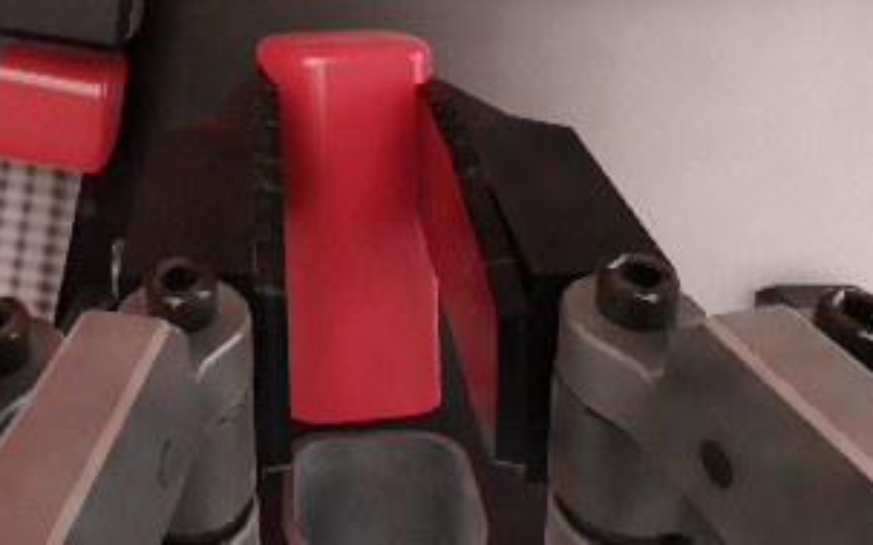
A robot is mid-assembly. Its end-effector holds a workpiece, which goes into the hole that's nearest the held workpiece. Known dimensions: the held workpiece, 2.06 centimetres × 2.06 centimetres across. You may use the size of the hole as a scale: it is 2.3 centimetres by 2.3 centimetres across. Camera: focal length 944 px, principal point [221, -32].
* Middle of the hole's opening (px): [379, 490]
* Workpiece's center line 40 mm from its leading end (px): [340, 82]
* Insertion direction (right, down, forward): [0.06, 0.99, 0.12]
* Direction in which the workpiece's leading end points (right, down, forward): [0.03, 1.00, 0.02]
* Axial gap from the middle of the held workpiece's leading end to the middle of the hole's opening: 16 mm
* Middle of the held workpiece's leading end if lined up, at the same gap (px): [375, 381]
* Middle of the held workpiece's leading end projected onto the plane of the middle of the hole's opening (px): [355, 489]
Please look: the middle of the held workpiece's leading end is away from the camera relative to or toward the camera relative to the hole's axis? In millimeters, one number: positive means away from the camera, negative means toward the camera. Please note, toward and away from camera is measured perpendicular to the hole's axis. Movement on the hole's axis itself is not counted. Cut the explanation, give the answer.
0
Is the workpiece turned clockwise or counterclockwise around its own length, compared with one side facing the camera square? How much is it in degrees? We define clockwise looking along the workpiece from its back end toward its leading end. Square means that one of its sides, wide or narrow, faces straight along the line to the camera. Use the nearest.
Counterclockwise, 14 deg
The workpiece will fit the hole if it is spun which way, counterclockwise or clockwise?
clockwise
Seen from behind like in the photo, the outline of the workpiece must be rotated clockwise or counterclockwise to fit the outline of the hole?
clockwise
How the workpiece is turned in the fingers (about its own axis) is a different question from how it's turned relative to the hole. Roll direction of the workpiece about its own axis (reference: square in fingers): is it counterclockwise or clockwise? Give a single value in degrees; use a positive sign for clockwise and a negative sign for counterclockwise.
-10
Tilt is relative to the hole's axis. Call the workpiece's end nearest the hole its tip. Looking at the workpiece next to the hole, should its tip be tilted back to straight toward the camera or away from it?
Its tip should be tilted back away from the camera.
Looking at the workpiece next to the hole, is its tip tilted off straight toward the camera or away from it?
Its tip is tilted off toward the camera.
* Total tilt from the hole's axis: 6 deg
